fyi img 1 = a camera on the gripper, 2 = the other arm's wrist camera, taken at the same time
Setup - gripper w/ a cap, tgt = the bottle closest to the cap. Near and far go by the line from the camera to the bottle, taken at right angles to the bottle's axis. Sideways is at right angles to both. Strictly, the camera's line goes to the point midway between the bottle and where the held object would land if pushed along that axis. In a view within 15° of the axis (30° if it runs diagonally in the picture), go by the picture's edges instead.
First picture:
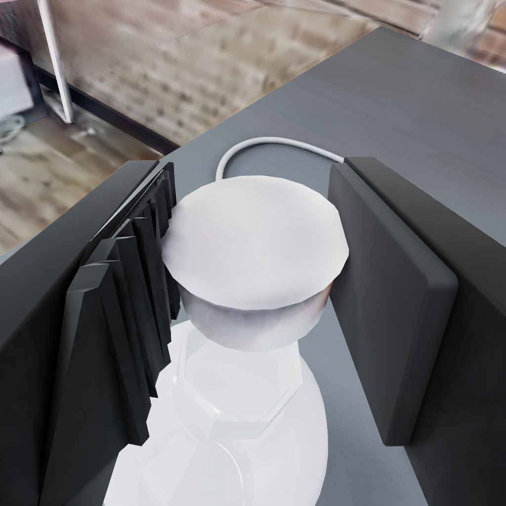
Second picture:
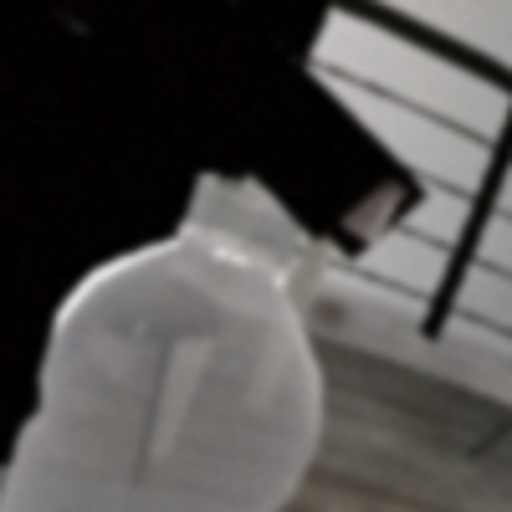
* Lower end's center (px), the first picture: [254, 285]
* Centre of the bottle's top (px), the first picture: [241, 356]
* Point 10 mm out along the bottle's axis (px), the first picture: [248, 332]
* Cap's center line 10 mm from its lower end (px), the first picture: [254, 254]
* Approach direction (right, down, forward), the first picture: [-0.17, 0.63, 0.75]
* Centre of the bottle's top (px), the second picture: [253, 197]
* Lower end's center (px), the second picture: [312, 208]
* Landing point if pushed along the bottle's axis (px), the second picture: [306, 225]
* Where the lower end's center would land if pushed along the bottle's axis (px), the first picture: [250, 297]

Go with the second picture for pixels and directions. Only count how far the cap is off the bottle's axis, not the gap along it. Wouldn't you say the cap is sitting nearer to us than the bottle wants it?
Yes

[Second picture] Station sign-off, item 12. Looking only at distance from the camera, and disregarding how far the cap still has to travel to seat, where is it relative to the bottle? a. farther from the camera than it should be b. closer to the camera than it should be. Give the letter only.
b

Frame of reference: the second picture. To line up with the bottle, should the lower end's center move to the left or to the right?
Left

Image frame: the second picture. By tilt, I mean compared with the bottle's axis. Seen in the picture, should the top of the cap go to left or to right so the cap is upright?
left

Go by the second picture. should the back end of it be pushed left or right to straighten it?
left

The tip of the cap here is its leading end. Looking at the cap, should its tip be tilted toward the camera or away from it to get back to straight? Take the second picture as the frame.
away

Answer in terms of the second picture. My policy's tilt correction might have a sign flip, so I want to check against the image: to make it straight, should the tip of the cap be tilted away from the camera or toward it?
The tip should be tilted away from the camera.

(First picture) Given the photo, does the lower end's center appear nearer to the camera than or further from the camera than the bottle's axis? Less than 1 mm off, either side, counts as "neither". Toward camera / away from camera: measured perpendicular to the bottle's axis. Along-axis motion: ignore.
Further

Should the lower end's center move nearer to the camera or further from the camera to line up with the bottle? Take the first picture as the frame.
Nearer
